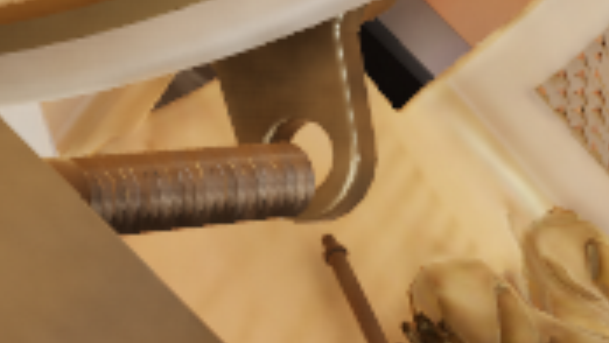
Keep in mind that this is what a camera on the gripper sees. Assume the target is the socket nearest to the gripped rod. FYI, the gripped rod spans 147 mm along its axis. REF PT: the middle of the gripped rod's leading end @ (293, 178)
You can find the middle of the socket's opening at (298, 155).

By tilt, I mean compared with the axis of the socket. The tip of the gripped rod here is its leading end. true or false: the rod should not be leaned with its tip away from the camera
false
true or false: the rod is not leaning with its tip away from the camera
true
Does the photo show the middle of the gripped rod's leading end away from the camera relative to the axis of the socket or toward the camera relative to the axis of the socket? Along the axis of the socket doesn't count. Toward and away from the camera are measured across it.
toward
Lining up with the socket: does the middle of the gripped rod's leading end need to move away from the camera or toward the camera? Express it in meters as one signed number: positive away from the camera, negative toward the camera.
0.006
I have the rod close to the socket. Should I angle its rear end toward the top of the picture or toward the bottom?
Top
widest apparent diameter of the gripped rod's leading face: 76 px
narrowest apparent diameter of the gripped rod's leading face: 54 px
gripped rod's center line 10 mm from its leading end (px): (211, 186)
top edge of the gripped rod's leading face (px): (293, 140)
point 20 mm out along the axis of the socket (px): (184, 146)
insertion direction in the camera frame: [0.51, 0.19, 0.84]
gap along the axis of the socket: 0.012 m
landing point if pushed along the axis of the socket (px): (356, 182)
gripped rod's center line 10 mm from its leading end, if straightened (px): (234, 175)
